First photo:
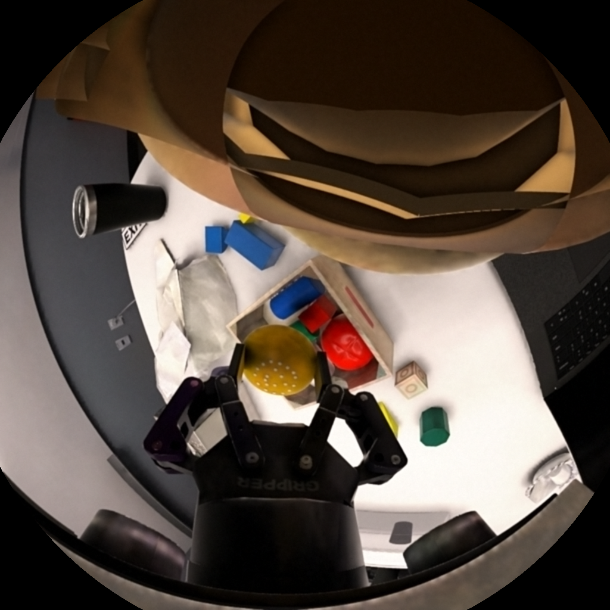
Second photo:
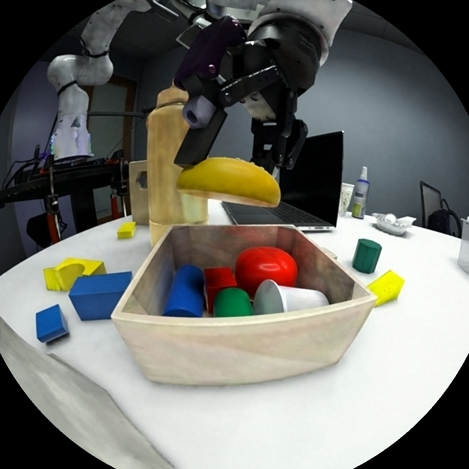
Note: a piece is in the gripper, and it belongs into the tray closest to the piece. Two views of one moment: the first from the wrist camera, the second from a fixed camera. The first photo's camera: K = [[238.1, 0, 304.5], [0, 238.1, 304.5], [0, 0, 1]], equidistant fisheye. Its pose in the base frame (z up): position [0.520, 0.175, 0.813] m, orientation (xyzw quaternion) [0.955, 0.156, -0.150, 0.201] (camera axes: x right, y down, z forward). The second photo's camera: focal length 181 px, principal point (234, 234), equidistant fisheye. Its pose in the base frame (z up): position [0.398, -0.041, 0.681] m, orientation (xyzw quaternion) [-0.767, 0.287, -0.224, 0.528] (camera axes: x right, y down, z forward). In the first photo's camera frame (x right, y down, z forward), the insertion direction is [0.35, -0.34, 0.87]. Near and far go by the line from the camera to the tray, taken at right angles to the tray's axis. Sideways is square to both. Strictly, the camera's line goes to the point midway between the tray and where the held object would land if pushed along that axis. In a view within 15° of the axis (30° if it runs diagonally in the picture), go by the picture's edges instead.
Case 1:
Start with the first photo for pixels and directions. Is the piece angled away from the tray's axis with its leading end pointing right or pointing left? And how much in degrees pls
left, 12°
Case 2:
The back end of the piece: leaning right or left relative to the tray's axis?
right
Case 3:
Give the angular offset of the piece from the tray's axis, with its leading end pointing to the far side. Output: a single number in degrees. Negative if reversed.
9
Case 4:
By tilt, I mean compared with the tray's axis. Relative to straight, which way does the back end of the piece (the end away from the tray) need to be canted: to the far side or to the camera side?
Far side
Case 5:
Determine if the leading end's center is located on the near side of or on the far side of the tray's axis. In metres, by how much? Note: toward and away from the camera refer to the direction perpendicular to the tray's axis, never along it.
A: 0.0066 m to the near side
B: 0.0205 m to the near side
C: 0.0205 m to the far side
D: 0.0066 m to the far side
A
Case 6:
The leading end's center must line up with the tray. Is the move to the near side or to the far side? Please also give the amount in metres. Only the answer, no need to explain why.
far side, 0.0066 m
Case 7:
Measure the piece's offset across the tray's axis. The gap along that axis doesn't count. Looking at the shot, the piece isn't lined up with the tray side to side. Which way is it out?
Left
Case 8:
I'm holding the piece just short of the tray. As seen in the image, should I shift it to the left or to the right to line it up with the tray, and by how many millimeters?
To the right, 11.2 mm
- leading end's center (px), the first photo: (279, 358)
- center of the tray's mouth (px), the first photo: (301, 350)
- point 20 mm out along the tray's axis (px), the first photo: (293, 361)
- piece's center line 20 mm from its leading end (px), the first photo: (274, 371)
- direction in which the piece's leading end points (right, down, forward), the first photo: [0.10, -0.34, 0.94]
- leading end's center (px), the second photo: (226, 198)
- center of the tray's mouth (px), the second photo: (244, 251)
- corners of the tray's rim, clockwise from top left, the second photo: (173, 225), (291, 226), (370, 295), (120, 312)
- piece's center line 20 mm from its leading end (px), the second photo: (231, 168)
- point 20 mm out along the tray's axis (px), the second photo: (245, 223)
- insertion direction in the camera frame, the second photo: [-0.04, 0.94, 0.34]
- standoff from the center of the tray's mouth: 0.0357 m
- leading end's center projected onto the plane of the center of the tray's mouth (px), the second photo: (225, 250)
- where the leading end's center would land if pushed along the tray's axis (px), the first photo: (295, 339)
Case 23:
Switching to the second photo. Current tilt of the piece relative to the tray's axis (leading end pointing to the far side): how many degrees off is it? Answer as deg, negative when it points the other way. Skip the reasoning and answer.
-13
